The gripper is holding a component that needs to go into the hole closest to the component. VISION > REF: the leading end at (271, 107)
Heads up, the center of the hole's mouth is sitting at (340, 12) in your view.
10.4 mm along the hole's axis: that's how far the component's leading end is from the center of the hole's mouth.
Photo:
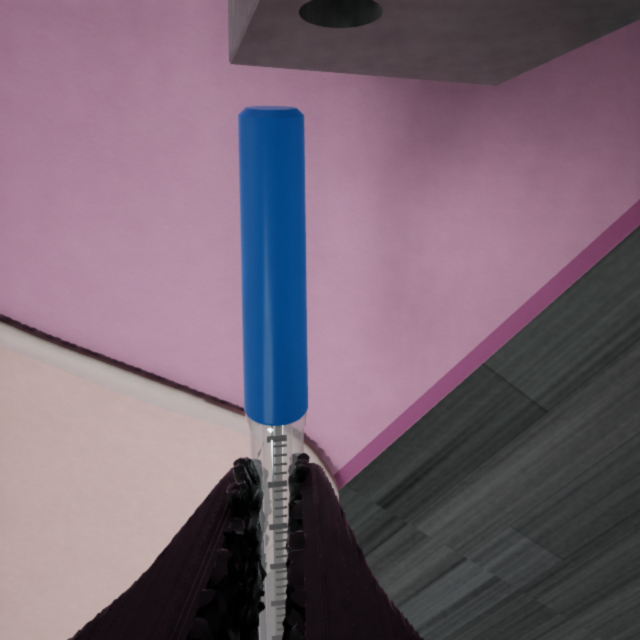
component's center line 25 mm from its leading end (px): (274, 306)
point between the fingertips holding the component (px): (278, 489)
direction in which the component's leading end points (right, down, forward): [0.01, -0.92, -0.40]
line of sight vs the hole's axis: 70°
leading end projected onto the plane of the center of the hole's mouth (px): (270, 13)
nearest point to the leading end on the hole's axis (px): (340, 107)
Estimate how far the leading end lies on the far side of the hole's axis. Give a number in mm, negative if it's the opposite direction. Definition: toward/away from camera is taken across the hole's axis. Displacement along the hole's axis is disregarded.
0
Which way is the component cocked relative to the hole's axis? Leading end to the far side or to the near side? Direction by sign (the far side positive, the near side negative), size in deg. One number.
-17
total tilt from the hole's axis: 17°
